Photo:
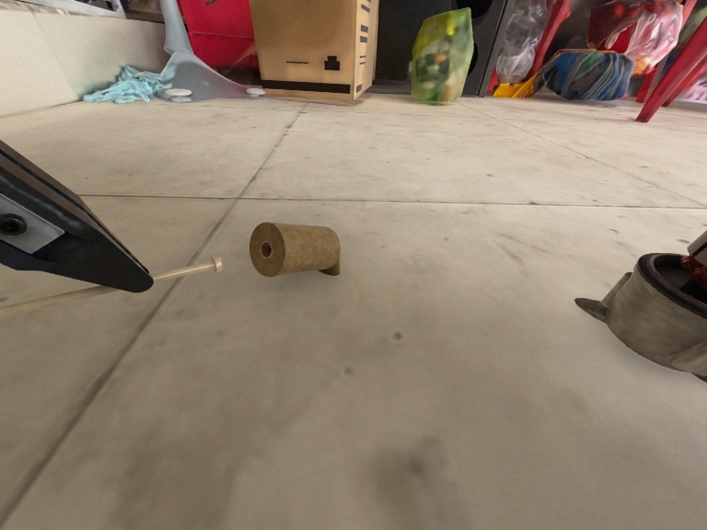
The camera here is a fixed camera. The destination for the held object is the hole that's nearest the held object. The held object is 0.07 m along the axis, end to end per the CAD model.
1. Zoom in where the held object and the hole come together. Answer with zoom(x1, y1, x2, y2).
zoom(130, 170, 300, 340)
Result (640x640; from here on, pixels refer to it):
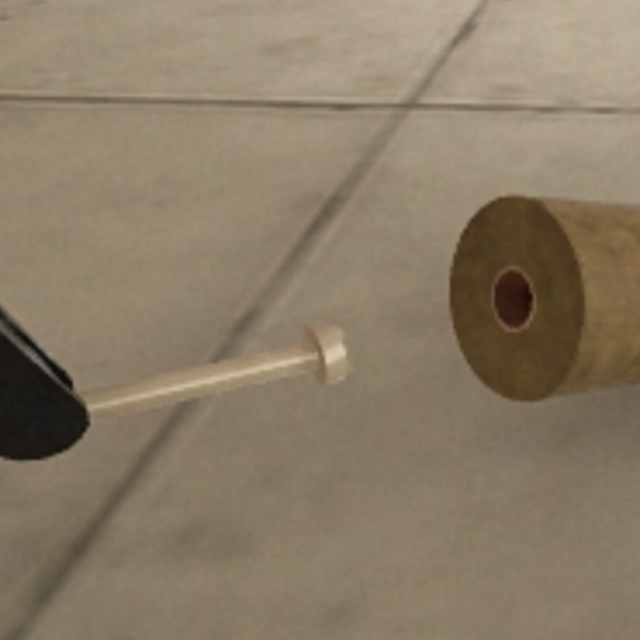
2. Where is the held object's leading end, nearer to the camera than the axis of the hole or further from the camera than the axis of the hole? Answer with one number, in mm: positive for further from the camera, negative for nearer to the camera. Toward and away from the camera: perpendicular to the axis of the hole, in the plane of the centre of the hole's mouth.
+6
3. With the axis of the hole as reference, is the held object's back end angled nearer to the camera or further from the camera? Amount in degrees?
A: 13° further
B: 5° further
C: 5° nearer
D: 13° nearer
A
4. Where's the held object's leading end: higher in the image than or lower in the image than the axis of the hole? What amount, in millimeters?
6 mm lower
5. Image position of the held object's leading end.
(343, 349)
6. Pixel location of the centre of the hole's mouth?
(513, 299)
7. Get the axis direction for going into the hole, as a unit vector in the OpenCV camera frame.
[0.53, -0.08, 0.84]
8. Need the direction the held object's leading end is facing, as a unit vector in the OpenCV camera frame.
[0.69, -0.24, 0.68]
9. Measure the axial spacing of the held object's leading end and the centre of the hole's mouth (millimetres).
23
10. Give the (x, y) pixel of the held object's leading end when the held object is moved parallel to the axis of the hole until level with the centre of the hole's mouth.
(488, 337)
